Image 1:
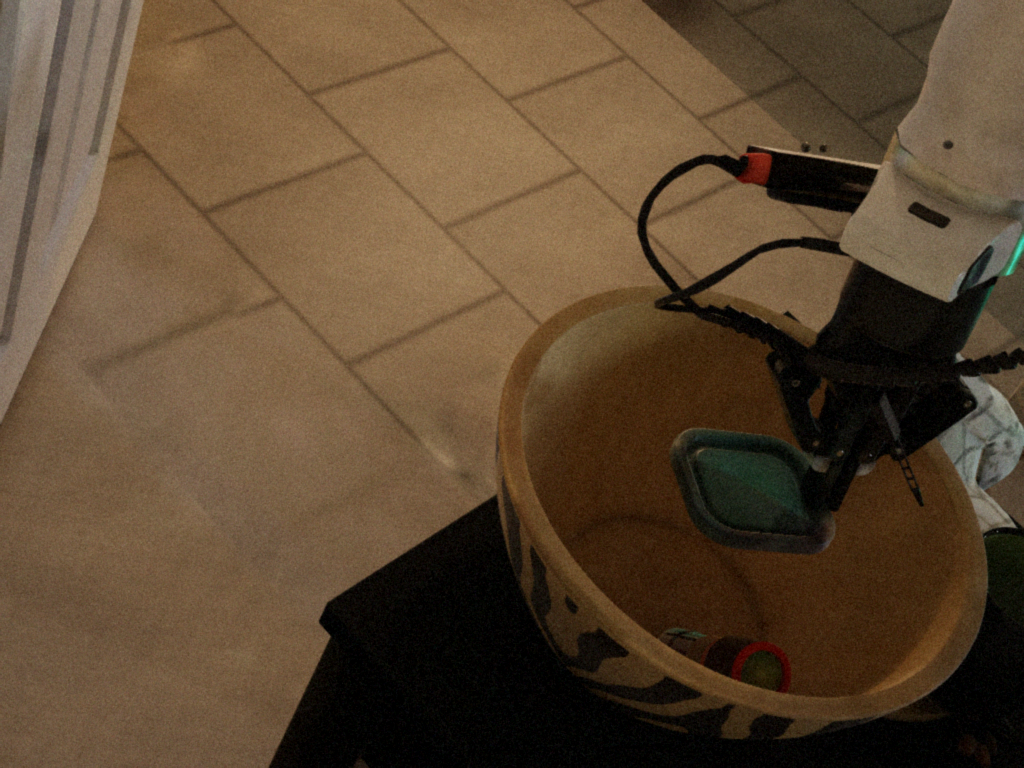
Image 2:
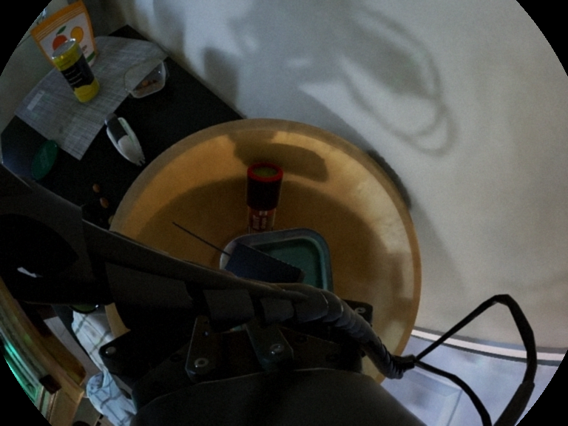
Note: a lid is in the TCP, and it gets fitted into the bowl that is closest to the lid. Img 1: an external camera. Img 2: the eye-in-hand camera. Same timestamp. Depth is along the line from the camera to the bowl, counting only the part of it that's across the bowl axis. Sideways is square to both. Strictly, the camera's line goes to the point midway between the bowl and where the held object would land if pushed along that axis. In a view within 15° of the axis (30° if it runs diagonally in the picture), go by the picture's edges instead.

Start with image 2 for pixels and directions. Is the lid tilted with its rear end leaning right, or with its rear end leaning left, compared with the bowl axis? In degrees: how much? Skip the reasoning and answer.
Right, 2 degrees

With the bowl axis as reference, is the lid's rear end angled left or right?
Right

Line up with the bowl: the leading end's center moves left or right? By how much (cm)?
Right, 0.3 cm

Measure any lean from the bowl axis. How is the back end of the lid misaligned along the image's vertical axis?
Tilted down
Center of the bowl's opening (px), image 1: [708, 541]
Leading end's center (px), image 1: [749, 493]
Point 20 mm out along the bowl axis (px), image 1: [722, 522]
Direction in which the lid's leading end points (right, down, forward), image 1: [-0.29, 0.73, 0.62]
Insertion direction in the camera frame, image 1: [-0.33, 0.63, 0.70]
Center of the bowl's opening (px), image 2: [271, 280]
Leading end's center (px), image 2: [279, 285]
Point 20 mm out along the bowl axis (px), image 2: [275, 282]
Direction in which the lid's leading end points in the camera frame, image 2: [-0.28, 0.09, 0.96]
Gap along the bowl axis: 5.1 cm
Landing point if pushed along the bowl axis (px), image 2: [268, 280]
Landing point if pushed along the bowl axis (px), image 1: [714, 542]
